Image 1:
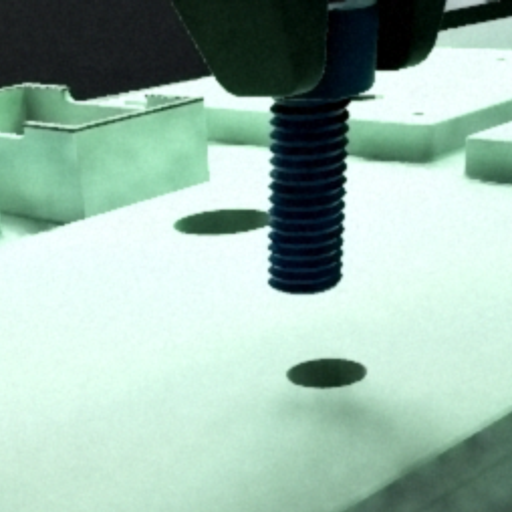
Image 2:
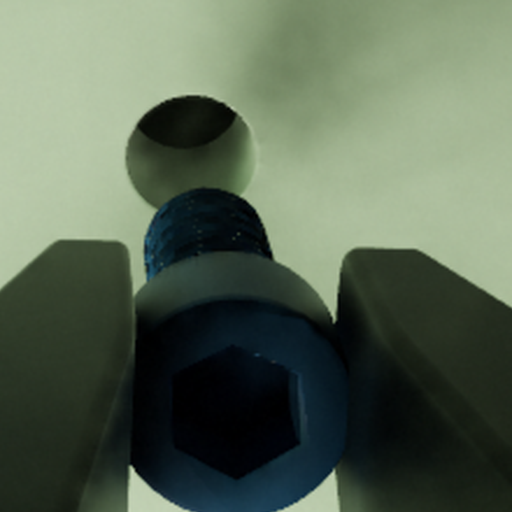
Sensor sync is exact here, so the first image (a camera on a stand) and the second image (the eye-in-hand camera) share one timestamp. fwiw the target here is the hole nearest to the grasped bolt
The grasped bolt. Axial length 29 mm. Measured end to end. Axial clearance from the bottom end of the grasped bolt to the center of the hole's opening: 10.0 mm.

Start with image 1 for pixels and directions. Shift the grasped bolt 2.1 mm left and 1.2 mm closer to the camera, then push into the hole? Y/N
No. That move goes the wrong way. Tilt the grasped bolt's back end 3.5° left and 3.4° farther from the camera, pivoting on its leading end. Move the grasped bolt 2.1 mm right and 1.2 mm closer to the camera. Then guide it straight in.
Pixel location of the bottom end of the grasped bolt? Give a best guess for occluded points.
(304, 282)
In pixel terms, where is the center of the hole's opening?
(326, 372)
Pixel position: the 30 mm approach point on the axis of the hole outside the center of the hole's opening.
(318, 90)
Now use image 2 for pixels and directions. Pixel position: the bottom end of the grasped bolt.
(205, 244)
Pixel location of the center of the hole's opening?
(191, 157)
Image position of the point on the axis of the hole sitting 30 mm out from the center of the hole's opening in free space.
(213, 344)
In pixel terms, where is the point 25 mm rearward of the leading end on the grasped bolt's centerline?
(229, 388)
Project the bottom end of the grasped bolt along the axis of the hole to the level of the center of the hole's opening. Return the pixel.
(198, 188)
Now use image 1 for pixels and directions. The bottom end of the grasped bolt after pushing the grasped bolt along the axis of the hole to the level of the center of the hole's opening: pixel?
(307, 369)
